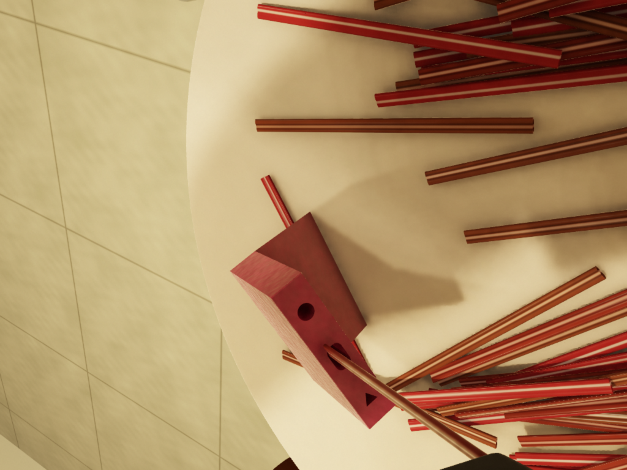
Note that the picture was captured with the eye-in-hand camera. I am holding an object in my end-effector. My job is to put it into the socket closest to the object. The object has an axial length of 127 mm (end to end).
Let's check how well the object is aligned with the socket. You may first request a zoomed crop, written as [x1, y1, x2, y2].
[290, 300, 390, 400]
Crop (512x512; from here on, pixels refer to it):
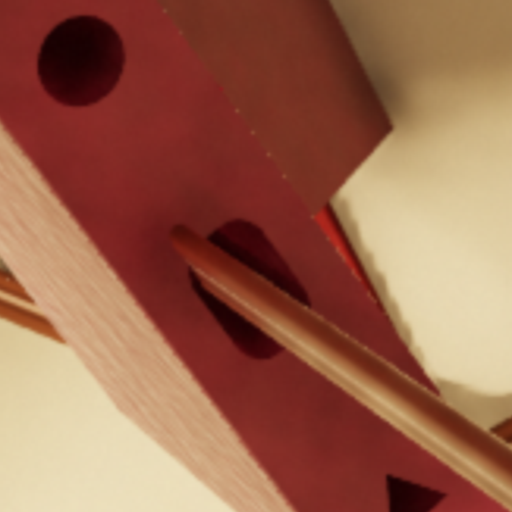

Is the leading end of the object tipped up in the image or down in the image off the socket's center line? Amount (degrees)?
Down, 4°

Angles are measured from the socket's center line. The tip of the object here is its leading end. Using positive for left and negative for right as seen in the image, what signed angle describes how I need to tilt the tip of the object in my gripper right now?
5°

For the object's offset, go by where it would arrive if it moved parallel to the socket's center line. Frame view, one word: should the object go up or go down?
down

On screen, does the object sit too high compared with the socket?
Yes

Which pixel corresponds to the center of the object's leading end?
[199, 259]

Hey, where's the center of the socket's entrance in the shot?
[250, 289]

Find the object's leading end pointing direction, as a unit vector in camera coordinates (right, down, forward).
[-0.29, -0.04, 0.96]

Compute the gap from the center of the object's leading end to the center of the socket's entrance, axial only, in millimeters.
1.0 mm

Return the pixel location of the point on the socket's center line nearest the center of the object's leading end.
[256, 294]

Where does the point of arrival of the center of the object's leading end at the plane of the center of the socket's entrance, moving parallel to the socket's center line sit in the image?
[193, 255]
